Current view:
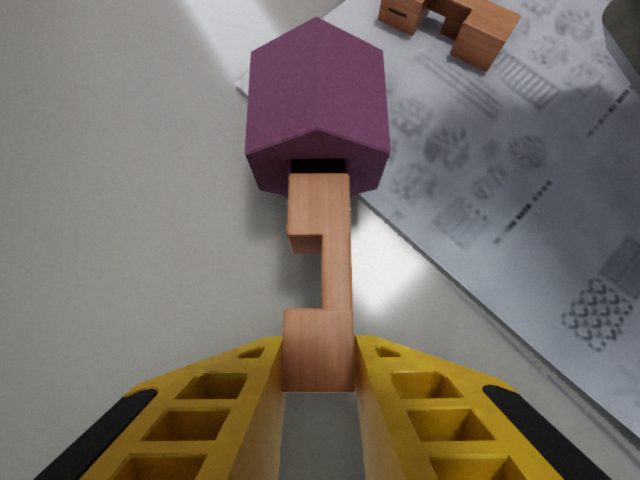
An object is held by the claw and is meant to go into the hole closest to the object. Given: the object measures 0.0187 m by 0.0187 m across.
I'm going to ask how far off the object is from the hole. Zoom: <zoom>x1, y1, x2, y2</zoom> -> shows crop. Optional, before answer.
<zoom>180, 30, 540, 390</zoom>
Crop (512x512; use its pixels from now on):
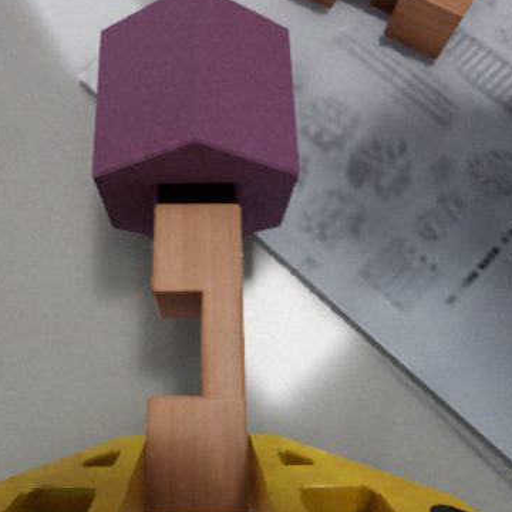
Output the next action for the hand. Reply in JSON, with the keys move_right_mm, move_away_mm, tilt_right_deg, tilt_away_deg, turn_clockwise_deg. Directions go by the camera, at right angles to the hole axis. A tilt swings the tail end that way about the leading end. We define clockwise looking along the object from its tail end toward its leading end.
{"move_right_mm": -0.4, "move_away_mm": -0.2, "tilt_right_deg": 1, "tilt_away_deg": 3, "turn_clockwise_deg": 1}
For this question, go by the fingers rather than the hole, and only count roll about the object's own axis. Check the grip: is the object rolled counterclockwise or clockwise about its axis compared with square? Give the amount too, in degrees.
0°
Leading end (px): [198, 223]
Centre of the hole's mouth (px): [196, 204]
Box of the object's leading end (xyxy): [154, 201, 241, 241]
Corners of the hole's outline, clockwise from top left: [149, 183], [242, 182], [236, 223], [157, 223]
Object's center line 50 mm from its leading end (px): [197, 446]
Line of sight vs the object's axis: 61°
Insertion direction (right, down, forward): [-0.01, -0.96, 0.29]
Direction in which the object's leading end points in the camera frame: [0.00, -0.94, 0.35]
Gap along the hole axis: 5 mm
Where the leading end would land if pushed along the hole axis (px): [198, 205]
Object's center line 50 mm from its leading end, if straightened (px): [200, 447]
